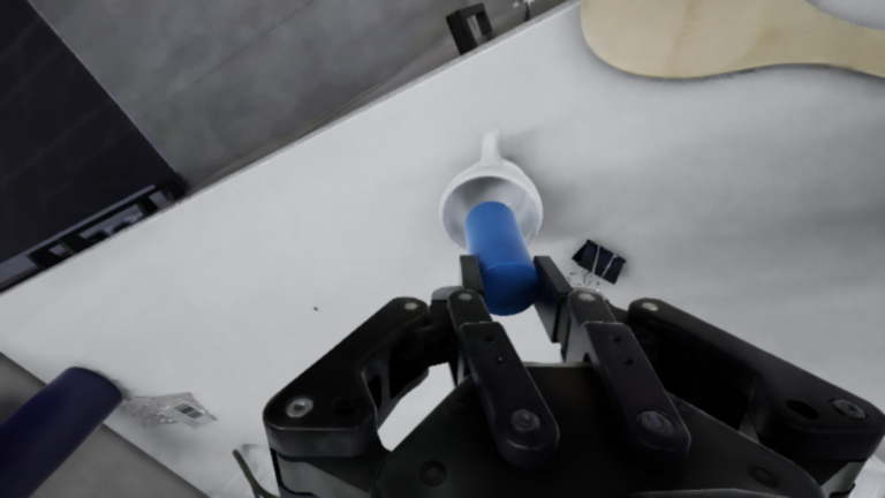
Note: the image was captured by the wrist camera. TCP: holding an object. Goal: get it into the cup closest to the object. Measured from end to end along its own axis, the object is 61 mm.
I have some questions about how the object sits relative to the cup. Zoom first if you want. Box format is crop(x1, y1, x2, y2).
crop(340, 90, 570, 320)
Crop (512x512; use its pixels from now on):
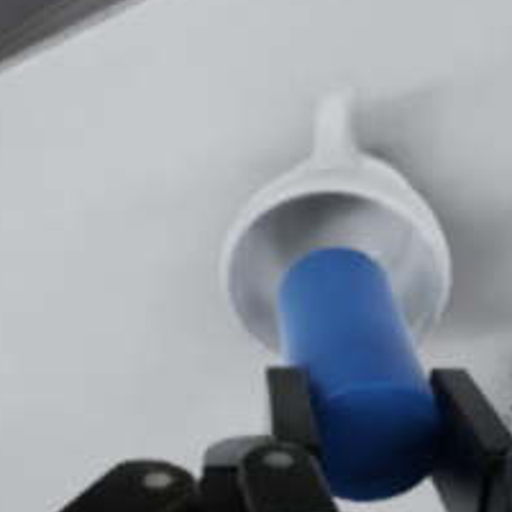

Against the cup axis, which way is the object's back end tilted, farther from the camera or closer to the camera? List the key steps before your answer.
Leading end at x=333, y=298
50 mm back along its center line: x=362, y=413
If it were straight, that would be at x=313, y=421
The difference has a component of 13.5 px closer to the camera
At about 3.79 px/mm, that's 13.5 / 3.79 = 3.6 mm
Its back end leans asin(3.6 / 50) = 4° that way, so its leading end points farther from the camera
=> closer

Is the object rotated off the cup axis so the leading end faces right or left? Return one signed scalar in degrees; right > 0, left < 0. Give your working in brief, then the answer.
Leading end at x=333, y=298
50 mm back along its center line: x=362, y=413
If it were straight, that would be at x=313, y=421
The difference has a component of 47.2 px right
At about 4.91 px/mm, that's 47.2 / 4.91 = 9.6 mm
Its back end leans asin(9.6 / 50) = 11° that way, so its leading end points left
=> -11

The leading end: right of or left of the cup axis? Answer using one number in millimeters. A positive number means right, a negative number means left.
1.1

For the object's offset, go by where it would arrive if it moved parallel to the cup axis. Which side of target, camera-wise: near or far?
Near.

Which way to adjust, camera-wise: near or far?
Far.
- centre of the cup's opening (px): x=331, y=289
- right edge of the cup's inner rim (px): x=435, y=305
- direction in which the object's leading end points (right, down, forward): [-0.01, -0.52, 0.85]
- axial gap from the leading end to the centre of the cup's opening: 15.0 mm
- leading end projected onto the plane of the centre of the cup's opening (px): x=338, y=270
